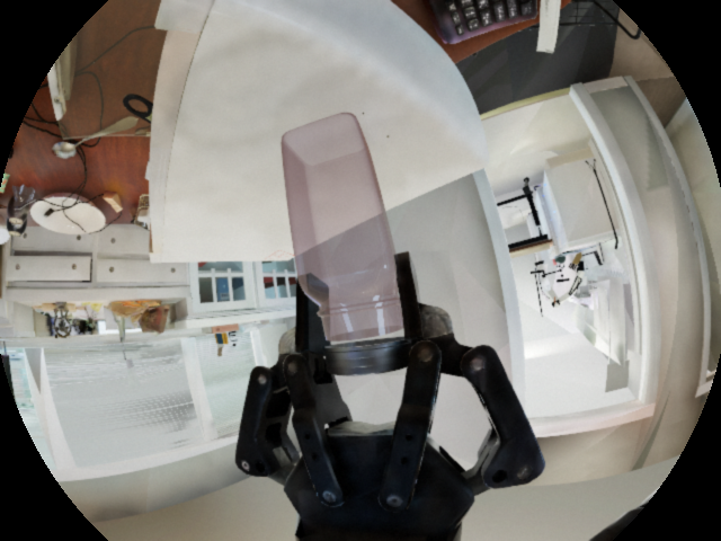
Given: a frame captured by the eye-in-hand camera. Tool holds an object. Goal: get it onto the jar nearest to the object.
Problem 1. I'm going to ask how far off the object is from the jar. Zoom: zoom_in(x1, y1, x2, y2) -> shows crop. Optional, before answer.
zoom_in(250, 250, 420, 420)
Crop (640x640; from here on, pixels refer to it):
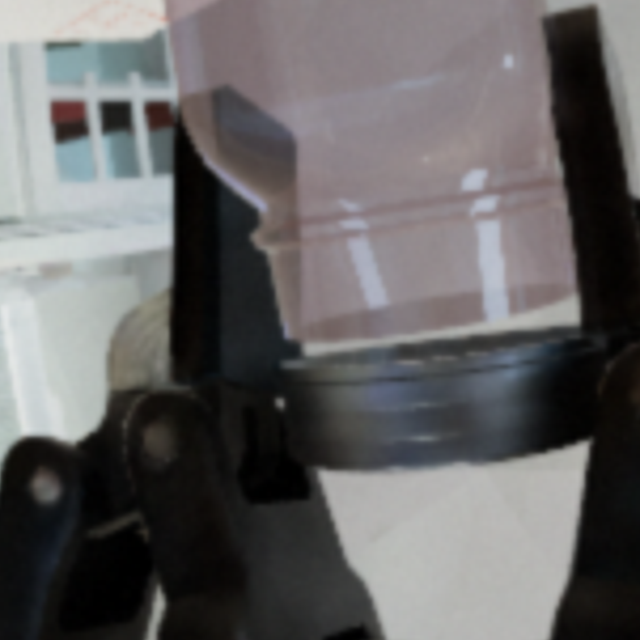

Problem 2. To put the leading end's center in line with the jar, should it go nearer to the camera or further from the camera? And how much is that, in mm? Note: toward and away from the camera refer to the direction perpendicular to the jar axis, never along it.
Hard to tell from this view: probably between 16 mm nearer and 3 mm further. I'd look again from closer, or from another side.

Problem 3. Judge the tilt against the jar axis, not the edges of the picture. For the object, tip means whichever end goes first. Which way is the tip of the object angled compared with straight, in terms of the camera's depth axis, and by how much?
Away from the camera, 5.3°

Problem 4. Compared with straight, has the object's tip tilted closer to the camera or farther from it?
Farther from the camera.

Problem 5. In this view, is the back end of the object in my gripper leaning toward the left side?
Yes

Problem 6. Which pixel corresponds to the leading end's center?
[442, 346]

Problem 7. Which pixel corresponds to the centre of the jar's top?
[435, 312]

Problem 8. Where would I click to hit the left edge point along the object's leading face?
[267, 363]

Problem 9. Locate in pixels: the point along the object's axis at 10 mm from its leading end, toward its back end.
[451, 423]

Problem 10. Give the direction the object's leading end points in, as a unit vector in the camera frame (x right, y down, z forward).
[-0.12, -0.97, 0.22]

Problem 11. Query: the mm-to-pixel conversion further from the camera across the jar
0.9

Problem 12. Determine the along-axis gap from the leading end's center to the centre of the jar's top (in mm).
5

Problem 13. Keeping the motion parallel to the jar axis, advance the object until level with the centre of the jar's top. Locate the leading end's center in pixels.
[436, 310]

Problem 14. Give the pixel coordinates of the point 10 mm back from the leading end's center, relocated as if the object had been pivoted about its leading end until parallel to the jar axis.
[454, 422]

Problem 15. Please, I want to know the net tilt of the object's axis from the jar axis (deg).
5.8
